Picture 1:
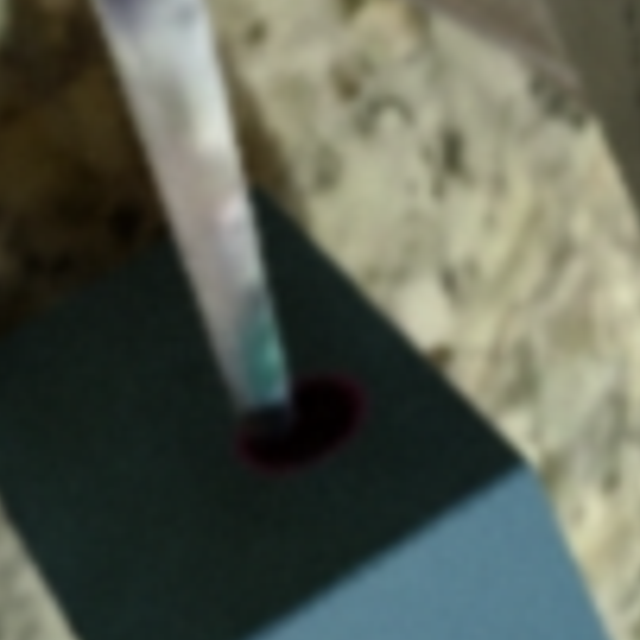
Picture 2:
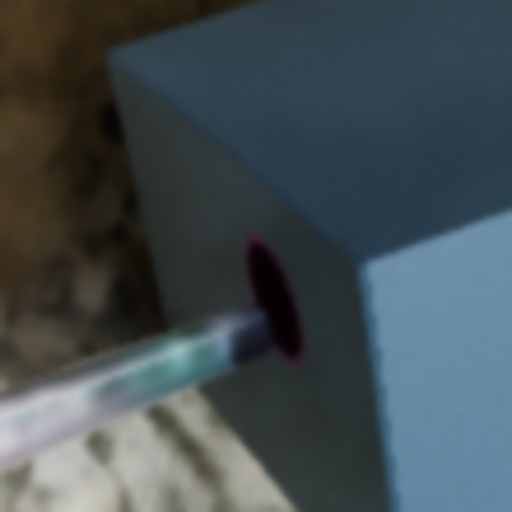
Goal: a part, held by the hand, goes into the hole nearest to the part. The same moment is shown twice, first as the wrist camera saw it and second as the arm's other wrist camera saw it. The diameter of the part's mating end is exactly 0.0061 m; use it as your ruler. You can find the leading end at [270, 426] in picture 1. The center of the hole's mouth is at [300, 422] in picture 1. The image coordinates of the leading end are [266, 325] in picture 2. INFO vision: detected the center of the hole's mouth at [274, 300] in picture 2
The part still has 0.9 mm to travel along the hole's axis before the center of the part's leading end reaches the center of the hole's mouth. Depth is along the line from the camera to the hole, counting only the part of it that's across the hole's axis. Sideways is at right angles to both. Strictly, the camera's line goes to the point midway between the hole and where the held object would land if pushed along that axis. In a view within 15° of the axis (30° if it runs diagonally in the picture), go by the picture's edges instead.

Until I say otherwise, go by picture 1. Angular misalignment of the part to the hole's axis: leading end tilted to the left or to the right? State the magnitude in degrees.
8 degrees left
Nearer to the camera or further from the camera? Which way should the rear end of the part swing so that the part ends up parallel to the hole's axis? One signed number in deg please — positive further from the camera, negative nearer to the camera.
13
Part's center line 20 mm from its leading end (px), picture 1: [221, 266]
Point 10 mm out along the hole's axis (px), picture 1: [255, 337]
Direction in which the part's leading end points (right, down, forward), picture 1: [0.12, 0.64, 0.75]
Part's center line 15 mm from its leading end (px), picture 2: [123, 383]
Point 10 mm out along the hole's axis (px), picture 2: [168, 339]
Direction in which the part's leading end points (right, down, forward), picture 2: [0.88, -0.34, 0.32]
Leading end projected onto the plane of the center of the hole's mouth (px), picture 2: [275, 321]
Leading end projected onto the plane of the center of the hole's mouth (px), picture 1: [274, 434]
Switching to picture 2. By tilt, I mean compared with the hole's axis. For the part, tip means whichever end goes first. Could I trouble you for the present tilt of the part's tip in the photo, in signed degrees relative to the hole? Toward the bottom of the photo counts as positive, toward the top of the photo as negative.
-2°
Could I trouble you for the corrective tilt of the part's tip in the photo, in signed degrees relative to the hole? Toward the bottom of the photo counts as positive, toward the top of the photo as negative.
+2°
